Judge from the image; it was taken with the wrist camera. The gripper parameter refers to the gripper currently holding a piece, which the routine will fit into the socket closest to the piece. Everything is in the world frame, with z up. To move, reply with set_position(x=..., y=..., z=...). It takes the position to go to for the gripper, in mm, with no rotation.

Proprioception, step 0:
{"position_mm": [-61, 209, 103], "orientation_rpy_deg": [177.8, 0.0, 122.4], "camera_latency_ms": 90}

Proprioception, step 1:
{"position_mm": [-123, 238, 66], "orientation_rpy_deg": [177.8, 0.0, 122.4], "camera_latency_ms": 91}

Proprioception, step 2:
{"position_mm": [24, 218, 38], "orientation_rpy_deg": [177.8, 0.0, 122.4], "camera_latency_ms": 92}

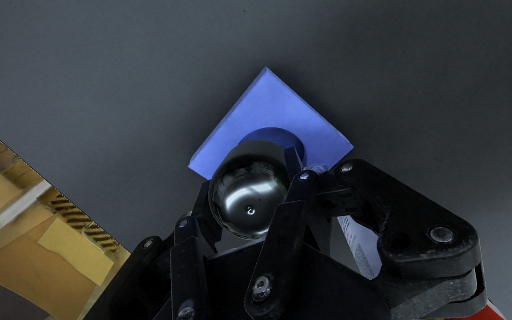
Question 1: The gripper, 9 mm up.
set_position(x=24, y=218, z=47)
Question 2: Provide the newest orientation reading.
[177.8, 0.0, 122.4]
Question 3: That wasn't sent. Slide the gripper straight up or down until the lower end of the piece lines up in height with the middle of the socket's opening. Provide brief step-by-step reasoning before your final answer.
Now at [24, 218, 38]
Move by [0, 0, -11]
x: 24 + 0 = 24
y: 218 + 0 = 218
z: 38 - 11 = 27
So: set_position(x=24, y=218, z=27)
